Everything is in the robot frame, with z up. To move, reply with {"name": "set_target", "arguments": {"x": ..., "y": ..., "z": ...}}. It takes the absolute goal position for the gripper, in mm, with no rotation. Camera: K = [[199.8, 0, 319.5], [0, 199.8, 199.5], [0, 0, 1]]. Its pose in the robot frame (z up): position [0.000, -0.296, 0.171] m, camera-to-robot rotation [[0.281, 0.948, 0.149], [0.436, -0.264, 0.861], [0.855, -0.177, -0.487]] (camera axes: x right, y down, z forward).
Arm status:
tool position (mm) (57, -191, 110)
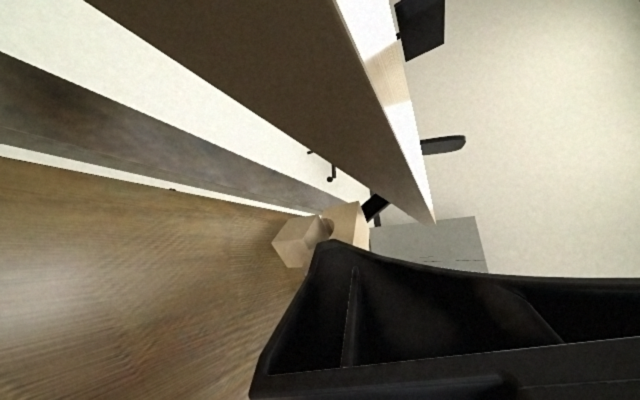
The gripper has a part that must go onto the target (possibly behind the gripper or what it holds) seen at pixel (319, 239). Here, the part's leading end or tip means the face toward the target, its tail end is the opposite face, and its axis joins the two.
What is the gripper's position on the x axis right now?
57
